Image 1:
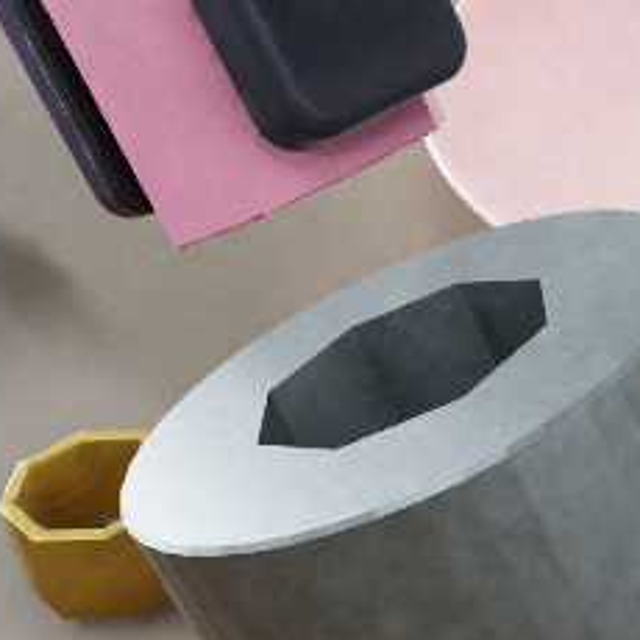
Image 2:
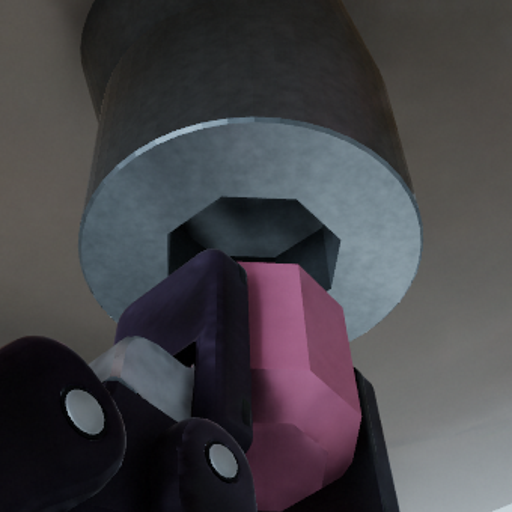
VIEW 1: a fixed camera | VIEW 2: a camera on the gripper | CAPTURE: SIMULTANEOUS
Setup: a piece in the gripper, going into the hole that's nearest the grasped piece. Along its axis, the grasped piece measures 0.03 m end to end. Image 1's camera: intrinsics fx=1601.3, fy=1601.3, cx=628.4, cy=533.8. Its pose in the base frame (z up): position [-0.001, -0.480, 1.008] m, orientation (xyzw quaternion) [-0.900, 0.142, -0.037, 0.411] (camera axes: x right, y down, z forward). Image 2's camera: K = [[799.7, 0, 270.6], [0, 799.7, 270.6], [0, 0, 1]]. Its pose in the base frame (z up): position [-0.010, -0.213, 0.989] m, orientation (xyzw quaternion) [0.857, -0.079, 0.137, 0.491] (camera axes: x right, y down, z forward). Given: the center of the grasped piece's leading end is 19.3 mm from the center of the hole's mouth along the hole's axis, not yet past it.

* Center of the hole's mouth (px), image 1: (401, 359)
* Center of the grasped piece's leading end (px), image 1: (315, 183)
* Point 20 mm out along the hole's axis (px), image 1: (312, 184)
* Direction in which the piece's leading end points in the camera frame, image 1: [0.40, 0.86, 0.32]
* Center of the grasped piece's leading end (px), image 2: (255, 329)
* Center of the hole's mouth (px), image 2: (252, 262)
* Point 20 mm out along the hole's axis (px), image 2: (256, 345)
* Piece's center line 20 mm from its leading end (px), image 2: (258, 416)
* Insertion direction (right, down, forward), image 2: [-0.05, -0.71, 0.70]
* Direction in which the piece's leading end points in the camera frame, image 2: [-0.04, -0.58, 0.81]
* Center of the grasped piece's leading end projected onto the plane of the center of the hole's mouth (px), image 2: (252, 250)
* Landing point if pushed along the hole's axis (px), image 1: (399, 349)
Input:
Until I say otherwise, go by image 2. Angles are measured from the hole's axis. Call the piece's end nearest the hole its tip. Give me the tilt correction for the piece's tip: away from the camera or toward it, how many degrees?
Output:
Toward the camera, 10°
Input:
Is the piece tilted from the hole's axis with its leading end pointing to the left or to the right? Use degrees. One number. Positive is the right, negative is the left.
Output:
0
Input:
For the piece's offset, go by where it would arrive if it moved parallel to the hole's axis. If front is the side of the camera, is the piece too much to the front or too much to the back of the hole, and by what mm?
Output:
Too much to the front, 3.2 mm.
